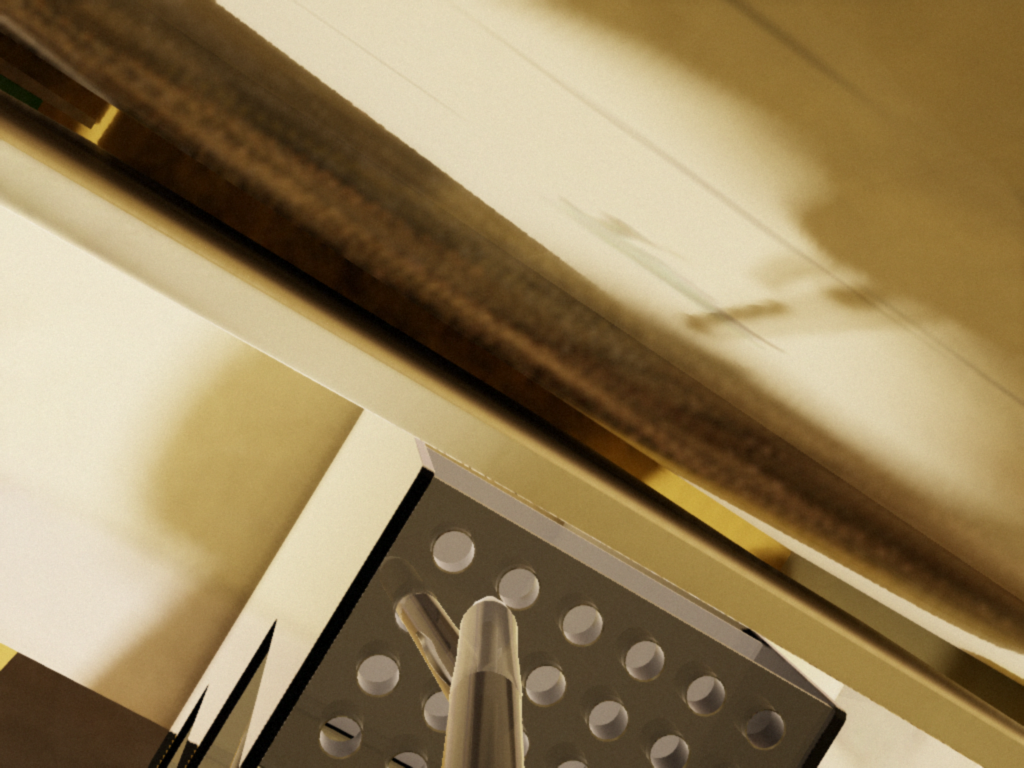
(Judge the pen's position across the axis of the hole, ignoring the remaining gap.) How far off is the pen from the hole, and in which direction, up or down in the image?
6.7 mm up
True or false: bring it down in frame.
True
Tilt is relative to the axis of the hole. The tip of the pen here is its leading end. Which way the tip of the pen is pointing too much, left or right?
It points too much to the right.
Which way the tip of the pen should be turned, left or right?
It should be turned to the left.
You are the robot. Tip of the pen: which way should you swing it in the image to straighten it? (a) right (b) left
b
